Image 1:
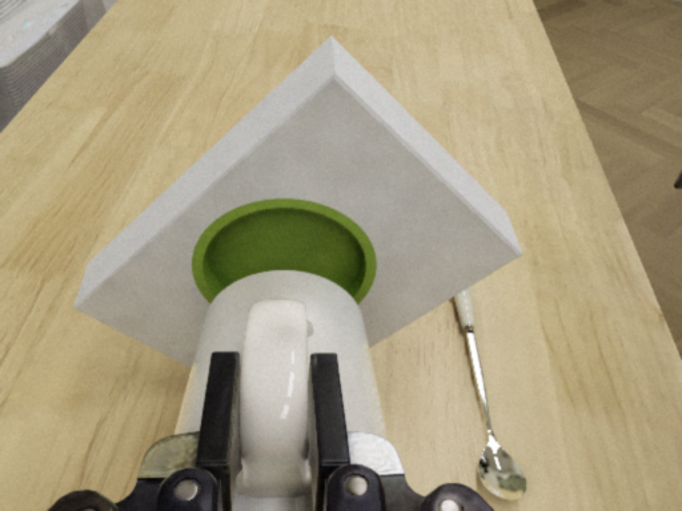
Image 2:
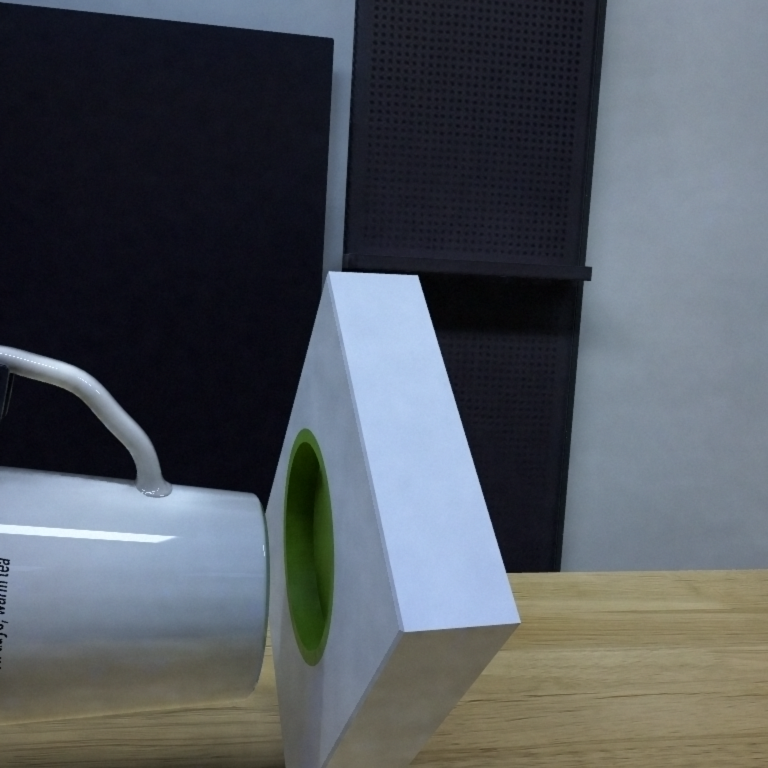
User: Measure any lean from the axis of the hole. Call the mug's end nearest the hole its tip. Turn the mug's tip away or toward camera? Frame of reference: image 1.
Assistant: toward
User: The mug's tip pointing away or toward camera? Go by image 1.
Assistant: away
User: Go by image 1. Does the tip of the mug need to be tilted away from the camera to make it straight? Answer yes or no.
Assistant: no
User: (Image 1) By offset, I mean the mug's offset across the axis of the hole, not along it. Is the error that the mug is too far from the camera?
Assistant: Yes
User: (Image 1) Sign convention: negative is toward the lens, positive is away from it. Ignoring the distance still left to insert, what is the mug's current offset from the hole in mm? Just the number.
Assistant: 16.4
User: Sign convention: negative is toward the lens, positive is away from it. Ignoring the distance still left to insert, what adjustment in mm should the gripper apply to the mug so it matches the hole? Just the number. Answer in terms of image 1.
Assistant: -16.4
